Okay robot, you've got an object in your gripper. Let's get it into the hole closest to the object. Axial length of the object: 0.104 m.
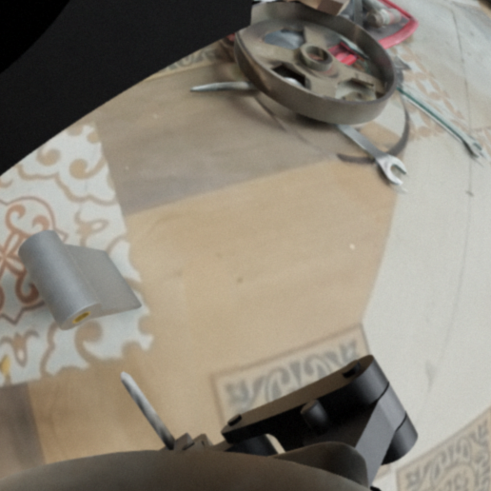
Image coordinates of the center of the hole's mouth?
(81, 317)
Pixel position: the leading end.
(121, 372)
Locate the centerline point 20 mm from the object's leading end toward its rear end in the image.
(146, 408)
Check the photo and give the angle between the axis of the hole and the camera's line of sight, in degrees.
75 deg
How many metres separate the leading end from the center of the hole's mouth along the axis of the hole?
0.0327 m
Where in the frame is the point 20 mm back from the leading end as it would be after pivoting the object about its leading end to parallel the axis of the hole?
(145, 408)
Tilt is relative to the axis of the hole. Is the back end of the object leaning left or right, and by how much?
Right, 2°
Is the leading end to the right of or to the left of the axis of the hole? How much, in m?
right, 0.0022 m
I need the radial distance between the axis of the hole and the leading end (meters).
0.0023 m
